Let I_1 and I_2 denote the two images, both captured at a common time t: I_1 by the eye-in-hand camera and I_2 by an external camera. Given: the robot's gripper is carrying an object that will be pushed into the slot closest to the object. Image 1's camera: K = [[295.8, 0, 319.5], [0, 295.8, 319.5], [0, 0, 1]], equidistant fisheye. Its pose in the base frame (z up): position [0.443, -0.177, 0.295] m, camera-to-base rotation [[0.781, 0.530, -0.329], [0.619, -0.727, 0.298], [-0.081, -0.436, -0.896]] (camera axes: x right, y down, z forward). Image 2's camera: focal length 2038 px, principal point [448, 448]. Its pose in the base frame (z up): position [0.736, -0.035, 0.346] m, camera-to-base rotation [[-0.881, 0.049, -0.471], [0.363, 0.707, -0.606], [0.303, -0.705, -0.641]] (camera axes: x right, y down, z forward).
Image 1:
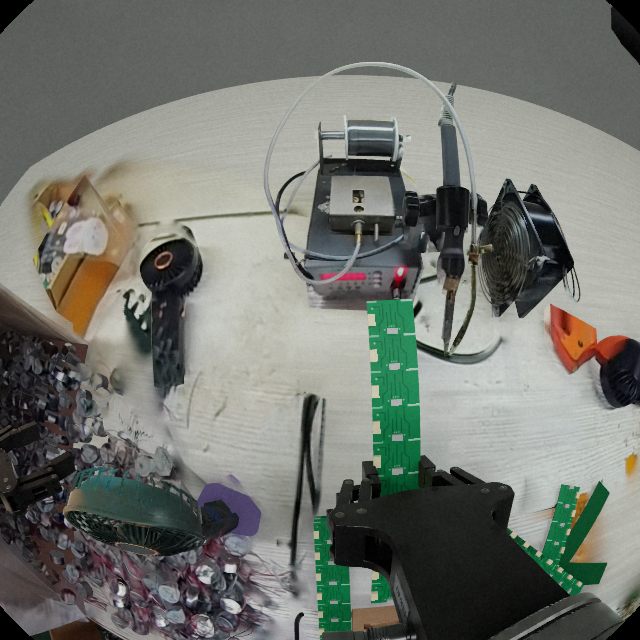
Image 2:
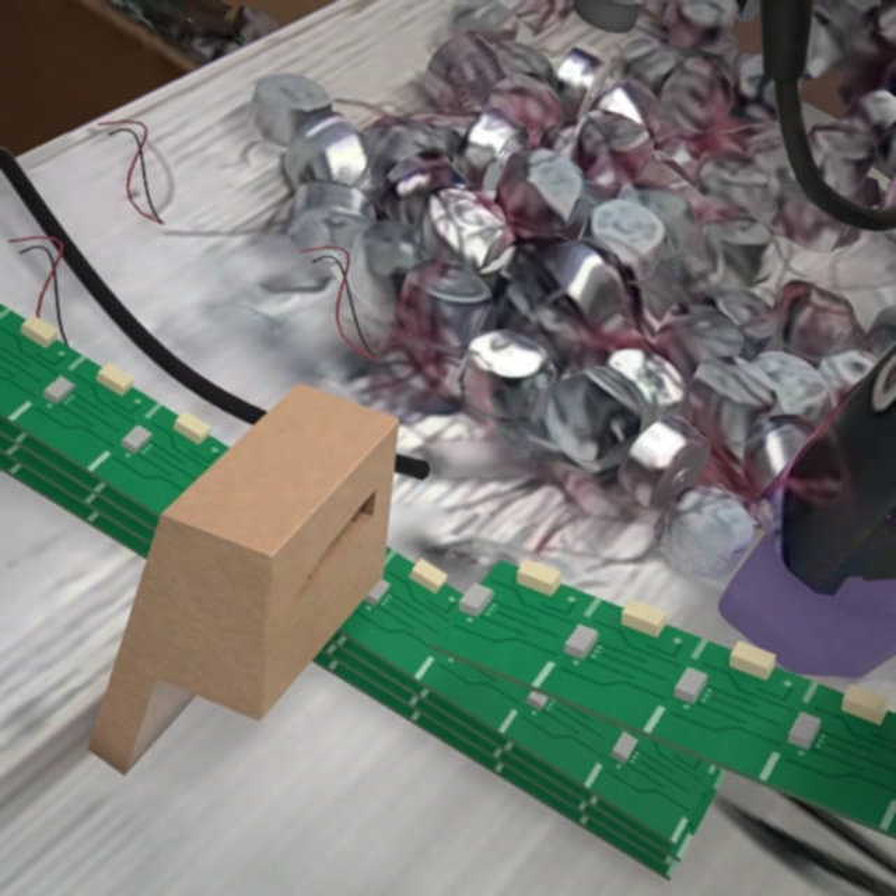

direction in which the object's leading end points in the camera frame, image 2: [-0.89, -0.32, 0.33]
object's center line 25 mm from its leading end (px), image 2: [582, 644]
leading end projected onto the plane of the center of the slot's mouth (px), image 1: [390, 626]
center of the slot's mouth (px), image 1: [385, 624]
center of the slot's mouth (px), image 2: [336, 545]
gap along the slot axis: 30.3 mm
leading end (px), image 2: [465, 598]
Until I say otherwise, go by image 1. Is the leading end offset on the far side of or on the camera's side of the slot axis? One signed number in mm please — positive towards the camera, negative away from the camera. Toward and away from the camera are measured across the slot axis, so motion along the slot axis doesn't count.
1.7
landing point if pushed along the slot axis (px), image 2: [328, 546]
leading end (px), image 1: [391, 602]
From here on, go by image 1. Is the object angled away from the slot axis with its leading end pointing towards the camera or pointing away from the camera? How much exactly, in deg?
0°
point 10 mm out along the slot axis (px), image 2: [380, 562]
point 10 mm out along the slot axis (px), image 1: [385, 617]
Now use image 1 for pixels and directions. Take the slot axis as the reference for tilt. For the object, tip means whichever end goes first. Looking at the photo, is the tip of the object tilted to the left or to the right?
To the left.
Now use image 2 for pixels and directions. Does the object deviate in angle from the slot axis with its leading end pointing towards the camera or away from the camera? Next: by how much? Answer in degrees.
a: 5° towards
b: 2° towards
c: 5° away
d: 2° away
d
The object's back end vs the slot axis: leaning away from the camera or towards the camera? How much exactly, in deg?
2° towards
